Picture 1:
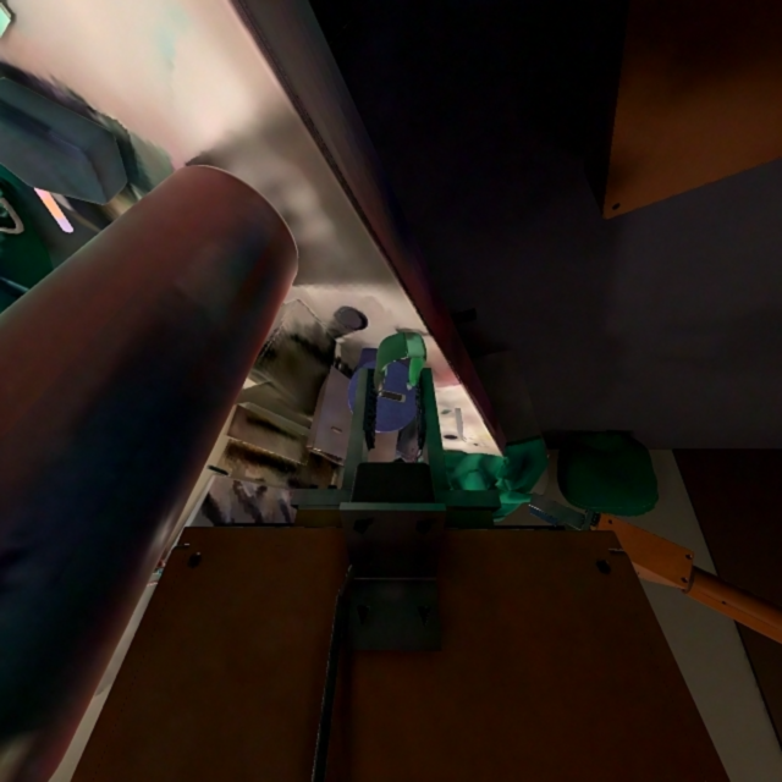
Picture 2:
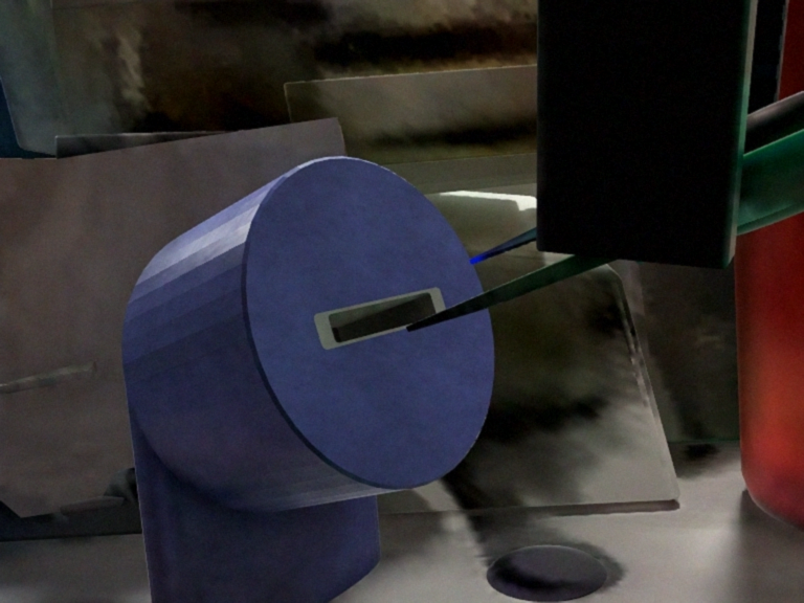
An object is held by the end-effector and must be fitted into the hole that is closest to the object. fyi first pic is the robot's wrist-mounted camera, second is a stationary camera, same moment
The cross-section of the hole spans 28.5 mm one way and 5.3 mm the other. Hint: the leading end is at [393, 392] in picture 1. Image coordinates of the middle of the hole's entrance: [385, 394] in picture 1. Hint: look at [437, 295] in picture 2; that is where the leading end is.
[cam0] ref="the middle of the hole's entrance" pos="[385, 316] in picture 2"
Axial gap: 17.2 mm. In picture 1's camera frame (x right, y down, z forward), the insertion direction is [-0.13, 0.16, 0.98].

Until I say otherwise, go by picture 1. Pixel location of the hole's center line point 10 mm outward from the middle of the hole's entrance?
[386, 392]

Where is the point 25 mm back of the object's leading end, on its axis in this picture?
[394, 387]

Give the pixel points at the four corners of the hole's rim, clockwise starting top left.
[369, 387], [402, 395], [401, 401], [368, 393]

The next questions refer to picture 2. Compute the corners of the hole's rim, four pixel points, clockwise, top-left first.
[327, 314], [429, 291], [437, 317], [336, 343]

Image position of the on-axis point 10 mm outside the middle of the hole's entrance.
[423, 302]

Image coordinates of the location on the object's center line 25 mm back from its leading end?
[562, 244]

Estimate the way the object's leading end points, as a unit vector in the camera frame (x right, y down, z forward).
[-0.75, 0.31, 0.59]

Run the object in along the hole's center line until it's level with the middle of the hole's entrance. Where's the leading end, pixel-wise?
[369, 320]

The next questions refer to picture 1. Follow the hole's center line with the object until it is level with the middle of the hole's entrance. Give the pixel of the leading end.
[390, 395]

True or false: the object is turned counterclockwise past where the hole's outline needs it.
True

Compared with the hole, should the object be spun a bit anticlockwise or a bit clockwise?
clockwise

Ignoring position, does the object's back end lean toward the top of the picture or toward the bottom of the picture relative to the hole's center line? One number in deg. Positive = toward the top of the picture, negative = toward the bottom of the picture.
-1

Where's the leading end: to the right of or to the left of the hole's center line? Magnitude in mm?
Right, 4.4 mm

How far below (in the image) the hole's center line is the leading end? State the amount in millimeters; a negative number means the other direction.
+0.9

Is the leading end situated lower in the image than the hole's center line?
Yes

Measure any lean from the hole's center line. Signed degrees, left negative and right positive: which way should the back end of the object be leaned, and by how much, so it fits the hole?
+6°

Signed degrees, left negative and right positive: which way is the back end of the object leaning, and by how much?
-6°
